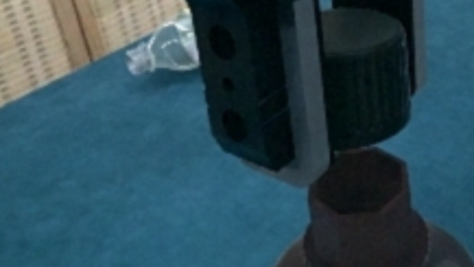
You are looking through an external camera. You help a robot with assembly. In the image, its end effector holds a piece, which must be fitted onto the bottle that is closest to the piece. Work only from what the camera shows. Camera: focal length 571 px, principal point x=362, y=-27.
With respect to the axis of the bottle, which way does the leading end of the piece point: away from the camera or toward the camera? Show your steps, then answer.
Leading end at x=341, y=112
10 mm back along its center line: x=337, y=71
If it were straight, that would be at x=337, y=73
The difference has a component of 1.8 px away from the camera
At about 2.32 px/mm, that's 1.8 / 2.32 = 0.8 mm
Its tail end leans asin(0.8 / 10) = 5° that way, so its leading end points toward the camera
Answer: toward
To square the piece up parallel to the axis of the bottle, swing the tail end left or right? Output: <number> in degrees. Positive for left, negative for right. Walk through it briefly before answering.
Leading end at x=341, y=112
10 mm back along its center line: x=337, y=71
If it were straight, that would be at x=337, y=73
The difference has a component of 1.0 px right
At about 4.65 px/mm, that's 1.0 / 4.65 = 0.2 mm
Its tail end leans asin(0.2 / 10) = 1° that way, so its leading end points left
Answer: 1
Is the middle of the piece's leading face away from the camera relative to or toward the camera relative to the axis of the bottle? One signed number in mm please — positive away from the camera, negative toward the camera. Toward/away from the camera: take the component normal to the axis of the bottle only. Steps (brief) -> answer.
Leading end at x=341, y=112, bottle at x=358, y=179
Gap along the axis ≈ 19.7 mm
Pushed straight on, it lands at x=350, y=185
Its miss has a component of 4.0 px toward the camera
Scale that way ≈ 2.92 px/mm
Offset = 4.0 / 2.92 = 1.4 mm
Answer: -1.4
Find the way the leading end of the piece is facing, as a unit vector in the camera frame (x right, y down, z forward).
[0.08, 0.96, 0.27]
